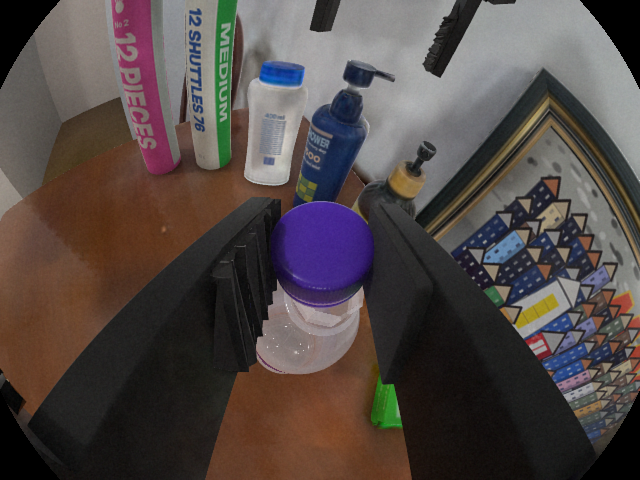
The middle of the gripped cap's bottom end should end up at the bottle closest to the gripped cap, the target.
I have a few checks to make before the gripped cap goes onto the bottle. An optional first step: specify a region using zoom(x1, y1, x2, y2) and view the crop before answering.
zoom(240, 210, 390, 360)
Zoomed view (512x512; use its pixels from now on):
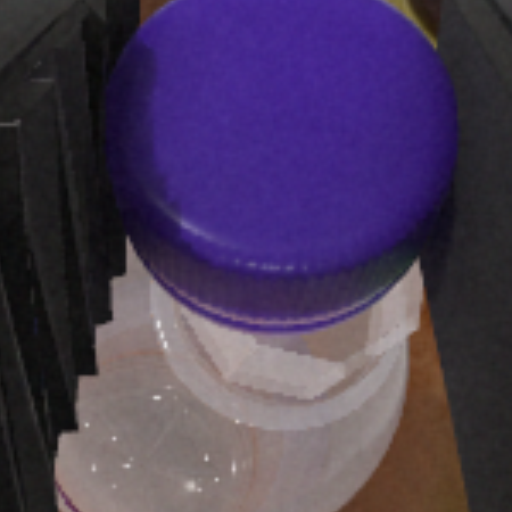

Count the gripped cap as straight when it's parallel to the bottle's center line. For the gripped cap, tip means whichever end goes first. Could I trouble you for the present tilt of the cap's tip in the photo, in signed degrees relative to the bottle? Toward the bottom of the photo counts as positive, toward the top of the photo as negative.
+2°

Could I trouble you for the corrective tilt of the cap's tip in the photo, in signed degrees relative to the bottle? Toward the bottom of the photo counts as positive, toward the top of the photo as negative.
-2°

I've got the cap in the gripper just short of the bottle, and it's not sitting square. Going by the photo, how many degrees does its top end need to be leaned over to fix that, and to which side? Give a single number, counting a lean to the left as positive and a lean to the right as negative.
-11°

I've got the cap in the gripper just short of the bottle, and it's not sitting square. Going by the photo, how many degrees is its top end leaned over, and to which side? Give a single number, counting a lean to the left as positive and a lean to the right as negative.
11°

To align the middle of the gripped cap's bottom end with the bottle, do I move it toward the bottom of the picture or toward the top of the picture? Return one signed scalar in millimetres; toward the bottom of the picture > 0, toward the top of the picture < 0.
5

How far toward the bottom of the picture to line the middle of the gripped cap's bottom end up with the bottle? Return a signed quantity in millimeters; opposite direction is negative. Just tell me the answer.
5

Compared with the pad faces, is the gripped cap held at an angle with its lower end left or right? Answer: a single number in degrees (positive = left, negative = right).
0

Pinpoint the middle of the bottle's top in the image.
(317, 257)

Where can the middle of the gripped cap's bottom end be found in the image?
(276, 191)

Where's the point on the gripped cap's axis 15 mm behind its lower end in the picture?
(282, 108)

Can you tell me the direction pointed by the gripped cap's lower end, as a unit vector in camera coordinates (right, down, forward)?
[-0.03, 0.54, 0.84]

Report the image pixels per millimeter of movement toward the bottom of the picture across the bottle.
9.3

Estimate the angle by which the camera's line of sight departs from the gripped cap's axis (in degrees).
27 degrees

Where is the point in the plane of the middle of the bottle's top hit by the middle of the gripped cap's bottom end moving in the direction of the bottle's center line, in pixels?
(267, 206)
